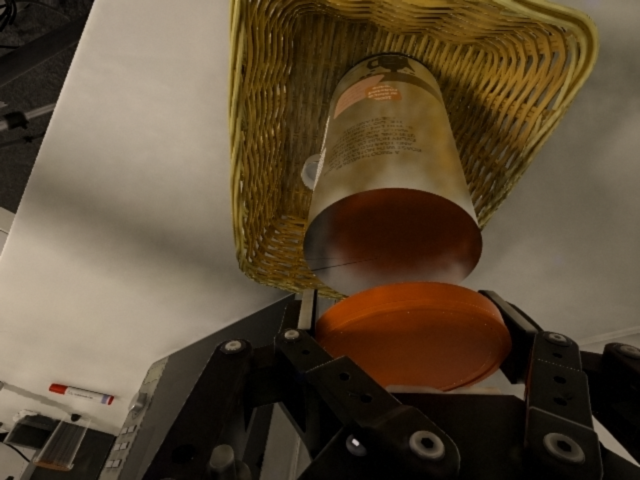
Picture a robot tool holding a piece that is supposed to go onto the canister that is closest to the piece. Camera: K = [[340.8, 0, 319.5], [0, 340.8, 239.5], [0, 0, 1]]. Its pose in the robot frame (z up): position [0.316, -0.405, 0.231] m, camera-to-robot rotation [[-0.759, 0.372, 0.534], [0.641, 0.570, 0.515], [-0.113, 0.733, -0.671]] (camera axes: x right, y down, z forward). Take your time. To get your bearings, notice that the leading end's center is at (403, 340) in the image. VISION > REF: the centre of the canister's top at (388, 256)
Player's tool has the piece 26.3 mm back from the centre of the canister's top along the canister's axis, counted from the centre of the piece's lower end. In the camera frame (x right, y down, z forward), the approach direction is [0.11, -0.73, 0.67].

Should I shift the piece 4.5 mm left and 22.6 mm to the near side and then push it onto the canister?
Not yet. Tilt the piece's back end 7° left and 3° to the far side, pivoting on its leading end. Then make that move, and slide it straight on.
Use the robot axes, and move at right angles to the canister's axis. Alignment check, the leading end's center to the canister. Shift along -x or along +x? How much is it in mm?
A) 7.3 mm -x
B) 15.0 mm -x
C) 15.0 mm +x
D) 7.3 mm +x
A
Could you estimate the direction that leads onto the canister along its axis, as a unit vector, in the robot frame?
[0.00, 0.00, -1.00]
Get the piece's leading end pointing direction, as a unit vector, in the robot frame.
[0.13, -0.02, -0.99]
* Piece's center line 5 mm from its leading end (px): (405, 351)
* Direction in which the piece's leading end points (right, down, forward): [0.00, -0.69, 0.72]
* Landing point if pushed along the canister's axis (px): (400, 287)
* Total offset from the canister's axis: 23.1 mm
